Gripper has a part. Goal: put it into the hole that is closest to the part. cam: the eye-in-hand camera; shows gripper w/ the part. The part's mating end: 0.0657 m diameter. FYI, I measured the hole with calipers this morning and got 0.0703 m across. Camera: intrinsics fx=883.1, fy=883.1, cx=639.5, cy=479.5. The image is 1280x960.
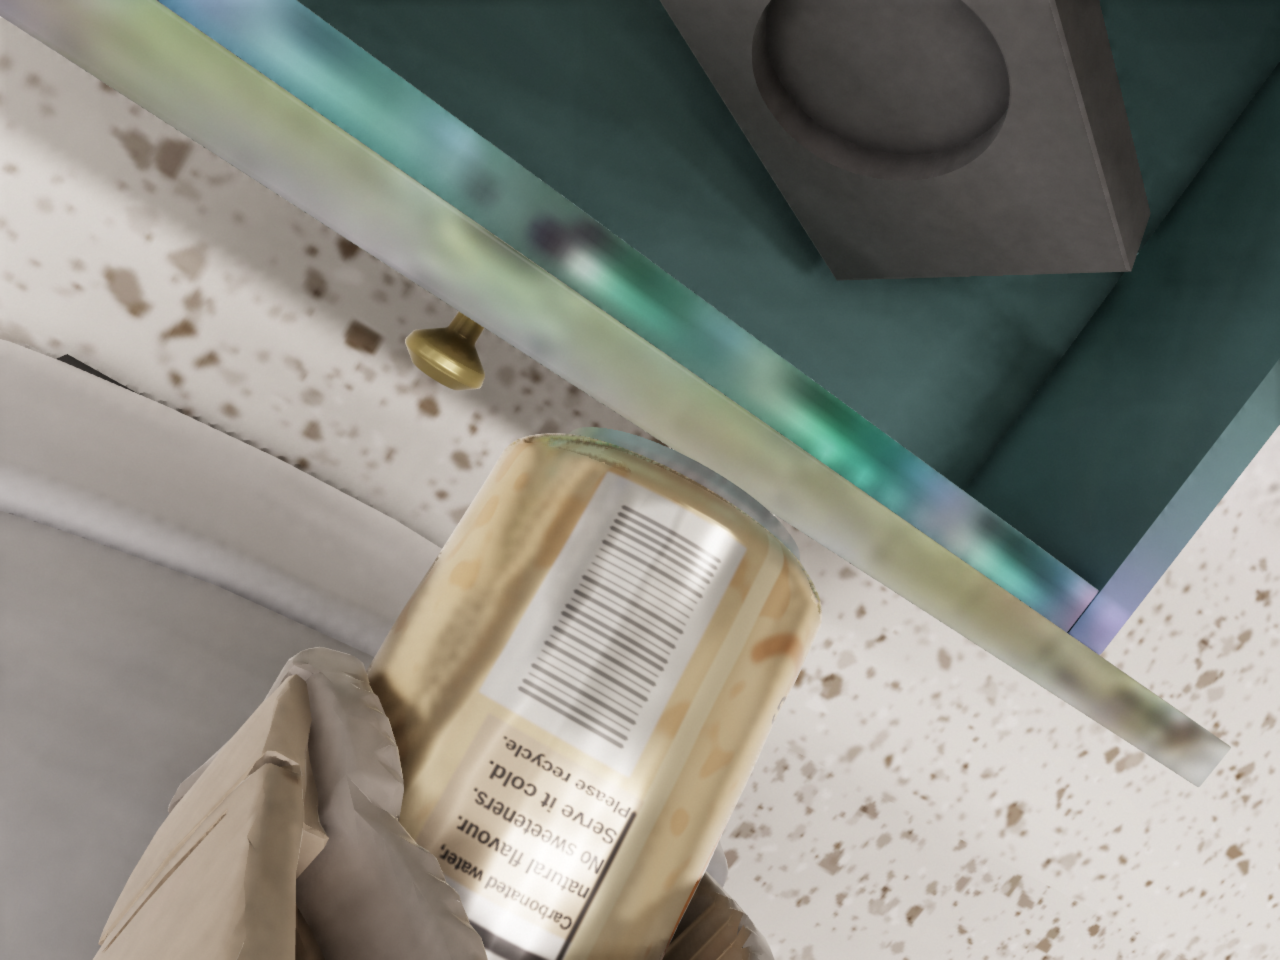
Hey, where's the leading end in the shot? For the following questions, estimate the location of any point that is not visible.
(681, 500)
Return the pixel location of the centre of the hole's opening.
(873, 85)
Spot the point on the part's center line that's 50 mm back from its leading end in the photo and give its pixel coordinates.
(547, 743)
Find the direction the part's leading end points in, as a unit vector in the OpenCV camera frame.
[0.48, -0.83, 0.28]
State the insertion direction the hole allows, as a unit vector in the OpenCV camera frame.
[0.42, -0.86, 0.28]
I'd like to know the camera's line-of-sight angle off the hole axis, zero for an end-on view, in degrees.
46°
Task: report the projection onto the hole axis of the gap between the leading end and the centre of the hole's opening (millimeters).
137.3 mm
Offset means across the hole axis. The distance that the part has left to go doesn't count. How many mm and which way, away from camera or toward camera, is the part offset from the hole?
33.1 mm toward the camera.
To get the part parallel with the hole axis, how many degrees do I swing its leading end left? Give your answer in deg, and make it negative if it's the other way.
3
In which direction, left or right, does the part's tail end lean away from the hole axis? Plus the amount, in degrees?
Left, 3°
